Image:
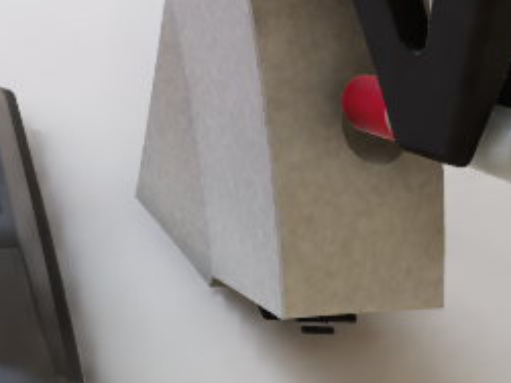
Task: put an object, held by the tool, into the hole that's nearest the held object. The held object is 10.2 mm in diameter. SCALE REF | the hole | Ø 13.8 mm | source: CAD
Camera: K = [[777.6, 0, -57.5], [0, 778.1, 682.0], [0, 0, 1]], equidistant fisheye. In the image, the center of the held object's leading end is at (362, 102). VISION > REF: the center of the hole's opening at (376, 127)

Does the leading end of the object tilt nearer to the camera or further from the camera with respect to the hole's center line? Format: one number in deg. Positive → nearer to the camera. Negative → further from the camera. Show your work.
Leading end at (362, 102)
30 mm back along its center line: (473, 133)
If it were straight, that would be at (467, 112)
The difference has a component of 6.3 px further from the camera
At about 5.6 px/mm, that's 6.3 / 5.6 = 1.1 mm
Its rear end leans asin(1.1 / 30) = 2° that way, so its leading end points nearer to the camera
Answer: 2
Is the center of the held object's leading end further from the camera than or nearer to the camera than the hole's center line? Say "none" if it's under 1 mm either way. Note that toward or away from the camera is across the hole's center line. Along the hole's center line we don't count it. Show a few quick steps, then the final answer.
Leading end at (362, 102), hole at (376, 127)
Gap along the axis ≈ 0.9 mm
Pushed straight in, it lands at (359, 102)
Its miss has a component of 15.7 px nearer to the camera
Scale that way ≈ 4.96 px/mm
Offset = 15.7 / 4.96 = 3.2 mm
Answer: nearer
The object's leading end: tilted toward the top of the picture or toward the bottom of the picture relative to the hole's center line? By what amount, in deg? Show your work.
Leading end at (362, 102)
30 mm back along its center line: (473, 133)
If it were straight, that would be at (467, 112)
The difference has a component of 19.4 px toward the bottom of the picture
At about 6.79 px/mm, that's 19.4 / 6.79 = 2.9 mm
Its rear end leans asin(2.9 / 30) = 6° that way, so its leading end points toward the top of the picture
Answer: 6° up
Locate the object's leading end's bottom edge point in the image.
(362, 129)
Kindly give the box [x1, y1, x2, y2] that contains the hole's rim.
[341, 89, 409, 164]
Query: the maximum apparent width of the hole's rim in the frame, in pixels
77
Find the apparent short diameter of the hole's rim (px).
65
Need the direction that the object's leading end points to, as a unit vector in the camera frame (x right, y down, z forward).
[-0.08, -0.71, 0.70]
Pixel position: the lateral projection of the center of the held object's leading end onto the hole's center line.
(378, 127)
